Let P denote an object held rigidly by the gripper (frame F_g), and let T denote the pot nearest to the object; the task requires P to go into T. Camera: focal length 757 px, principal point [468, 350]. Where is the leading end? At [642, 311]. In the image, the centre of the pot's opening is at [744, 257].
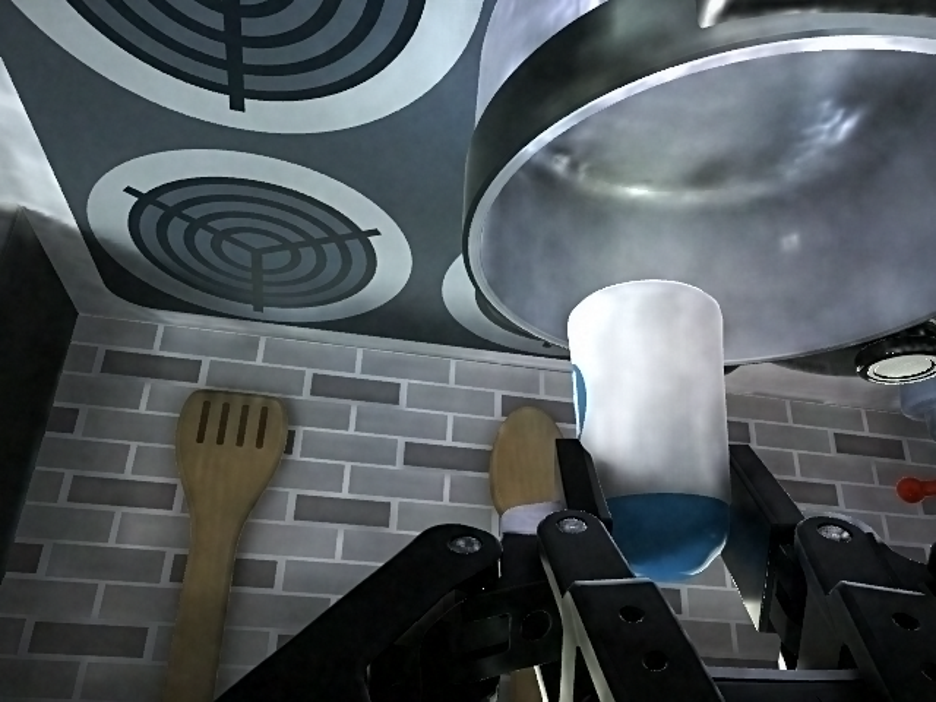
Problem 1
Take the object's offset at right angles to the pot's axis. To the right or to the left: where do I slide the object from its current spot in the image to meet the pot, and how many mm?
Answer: To the right, 23.0 mm

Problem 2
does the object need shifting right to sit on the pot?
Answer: yes

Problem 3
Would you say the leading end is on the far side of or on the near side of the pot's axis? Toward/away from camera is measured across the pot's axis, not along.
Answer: far side

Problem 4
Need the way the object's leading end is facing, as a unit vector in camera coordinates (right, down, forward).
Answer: [0.03, -0.91, 0.41]

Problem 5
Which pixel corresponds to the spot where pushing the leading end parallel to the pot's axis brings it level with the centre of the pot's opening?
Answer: [640, 284]

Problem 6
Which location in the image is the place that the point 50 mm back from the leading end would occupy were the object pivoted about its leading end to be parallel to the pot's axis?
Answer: [656, 529]
